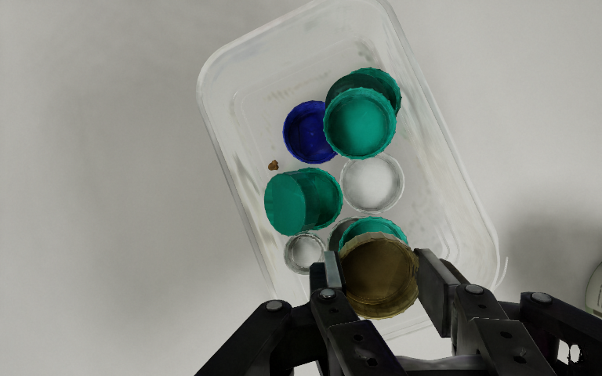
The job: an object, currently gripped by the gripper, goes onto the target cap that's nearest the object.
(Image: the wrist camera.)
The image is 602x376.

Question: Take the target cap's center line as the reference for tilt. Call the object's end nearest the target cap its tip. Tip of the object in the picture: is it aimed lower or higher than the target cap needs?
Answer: higher
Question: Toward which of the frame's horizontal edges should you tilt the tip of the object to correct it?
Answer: Toward the bottom edge
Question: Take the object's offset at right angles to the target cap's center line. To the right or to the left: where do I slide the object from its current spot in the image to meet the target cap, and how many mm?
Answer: To the right, 2 mm
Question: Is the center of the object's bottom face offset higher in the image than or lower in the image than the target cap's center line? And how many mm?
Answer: Lower, 3 mm
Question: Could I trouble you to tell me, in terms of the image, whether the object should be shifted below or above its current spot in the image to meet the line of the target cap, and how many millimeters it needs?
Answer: Above, 3 mm
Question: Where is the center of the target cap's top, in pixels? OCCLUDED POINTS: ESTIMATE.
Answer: (374, 252)
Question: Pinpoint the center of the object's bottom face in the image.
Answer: (373, 269)
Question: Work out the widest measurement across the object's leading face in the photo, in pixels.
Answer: 82 px
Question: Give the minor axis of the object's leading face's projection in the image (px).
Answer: 75 px
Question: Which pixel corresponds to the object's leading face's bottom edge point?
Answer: (372, 306)
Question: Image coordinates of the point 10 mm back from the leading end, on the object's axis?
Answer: (378, 278)
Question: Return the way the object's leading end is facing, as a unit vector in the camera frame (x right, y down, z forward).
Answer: [0.02, -0.21, 0.98]
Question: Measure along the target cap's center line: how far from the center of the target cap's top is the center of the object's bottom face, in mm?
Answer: Hard to tell when looking along the axis: probably 21 to 42 mm. A look from the side would settle it.
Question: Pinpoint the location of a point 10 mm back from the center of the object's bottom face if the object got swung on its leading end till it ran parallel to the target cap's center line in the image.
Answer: (375, 273)
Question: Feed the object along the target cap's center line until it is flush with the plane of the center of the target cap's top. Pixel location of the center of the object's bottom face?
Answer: (369, 257)
